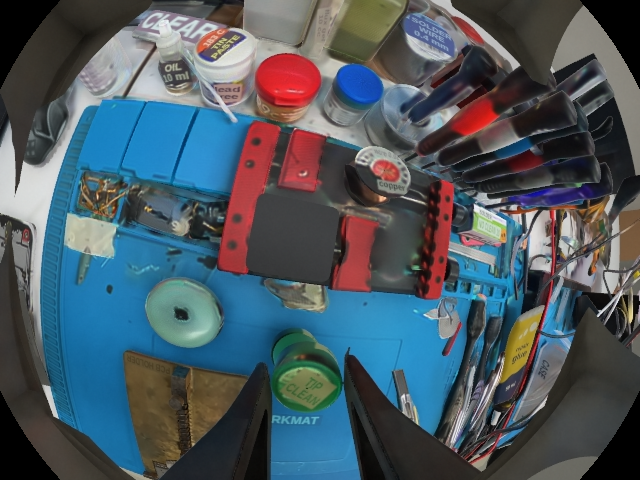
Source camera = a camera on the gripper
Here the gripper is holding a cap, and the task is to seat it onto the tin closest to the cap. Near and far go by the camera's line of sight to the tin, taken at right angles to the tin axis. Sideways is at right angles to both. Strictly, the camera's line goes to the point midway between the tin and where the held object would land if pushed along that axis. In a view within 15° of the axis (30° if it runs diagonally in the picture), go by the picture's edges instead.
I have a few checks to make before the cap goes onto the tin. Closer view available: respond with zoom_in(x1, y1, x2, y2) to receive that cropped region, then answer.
zoom_in(250, 300, 370, 420)
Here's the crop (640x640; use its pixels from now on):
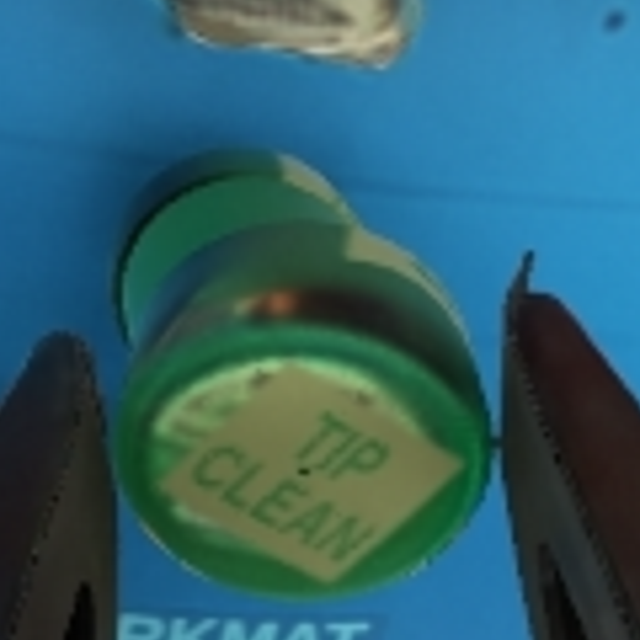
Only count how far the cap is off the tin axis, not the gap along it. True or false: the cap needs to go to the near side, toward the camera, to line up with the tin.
False
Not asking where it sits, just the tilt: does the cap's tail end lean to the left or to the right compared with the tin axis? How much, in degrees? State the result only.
Left, 11°
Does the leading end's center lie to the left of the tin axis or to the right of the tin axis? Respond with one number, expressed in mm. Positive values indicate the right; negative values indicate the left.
1.6
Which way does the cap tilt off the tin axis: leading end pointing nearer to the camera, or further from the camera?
Further
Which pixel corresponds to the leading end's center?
x=301, y=371
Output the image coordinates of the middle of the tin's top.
x=272, y=347
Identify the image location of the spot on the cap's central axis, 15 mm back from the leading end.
x=304, y=457
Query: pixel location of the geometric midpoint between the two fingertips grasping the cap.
x=300, y=363
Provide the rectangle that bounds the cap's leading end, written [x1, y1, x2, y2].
[132, 221, 469, 505]
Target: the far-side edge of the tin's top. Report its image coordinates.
x=320, y=449
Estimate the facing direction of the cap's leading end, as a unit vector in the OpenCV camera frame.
[-0.06, 0.04, 1.00]
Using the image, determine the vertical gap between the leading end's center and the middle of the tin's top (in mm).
10.2 mm
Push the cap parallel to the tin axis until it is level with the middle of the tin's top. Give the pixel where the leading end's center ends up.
x=278, y=324
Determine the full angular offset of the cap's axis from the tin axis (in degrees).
12°
